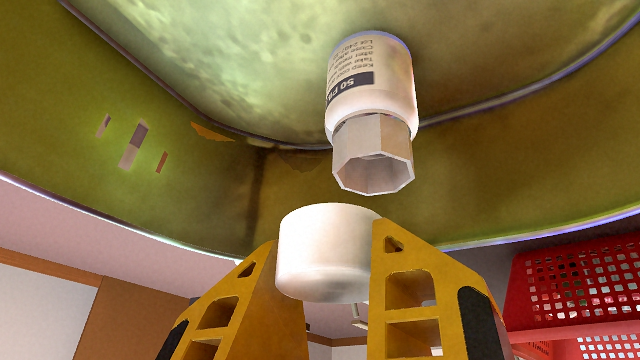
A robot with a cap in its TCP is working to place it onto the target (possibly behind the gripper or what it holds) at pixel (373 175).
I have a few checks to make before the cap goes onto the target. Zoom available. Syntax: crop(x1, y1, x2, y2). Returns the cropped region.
crop(190, 60, 490, 360)
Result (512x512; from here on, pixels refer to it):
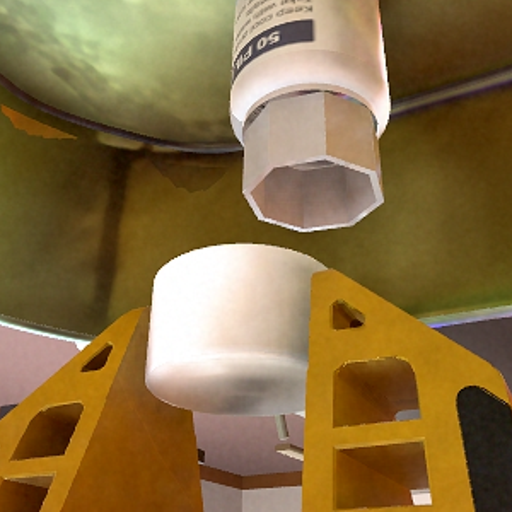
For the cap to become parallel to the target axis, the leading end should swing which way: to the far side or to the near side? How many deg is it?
1 degree to the near side
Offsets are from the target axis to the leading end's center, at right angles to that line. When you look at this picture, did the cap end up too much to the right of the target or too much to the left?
left
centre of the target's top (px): [313, 197]
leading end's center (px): [244, 287]
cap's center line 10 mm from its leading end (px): [244, 337]
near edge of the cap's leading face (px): [240, 242]
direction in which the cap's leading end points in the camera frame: [0.02, -0.83, 0.55]
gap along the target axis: 21.2 mm
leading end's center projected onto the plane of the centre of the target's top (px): [248, 194]
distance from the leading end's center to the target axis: 13.6 mm
